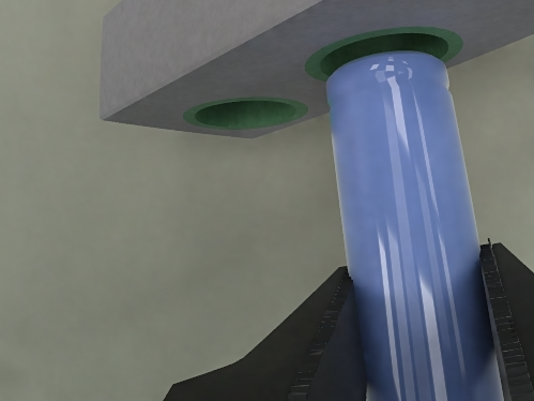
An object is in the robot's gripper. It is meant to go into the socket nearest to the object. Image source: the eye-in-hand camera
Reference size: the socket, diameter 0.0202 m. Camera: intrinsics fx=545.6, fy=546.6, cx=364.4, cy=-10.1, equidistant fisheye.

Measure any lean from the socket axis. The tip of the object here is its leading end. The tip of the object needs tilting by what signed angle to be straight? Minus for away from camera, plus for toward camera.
+3°
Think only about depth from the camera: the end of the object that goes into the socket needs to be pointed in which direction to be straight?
Toward the camera
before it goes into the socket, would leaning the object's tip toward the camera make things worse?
no
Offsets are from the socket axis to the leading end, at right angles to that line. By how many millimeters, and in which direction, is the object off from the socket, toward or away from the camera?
2 mm toward the camera
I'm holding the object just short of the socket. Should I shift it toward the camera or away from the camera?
I should shift it away from the camera.
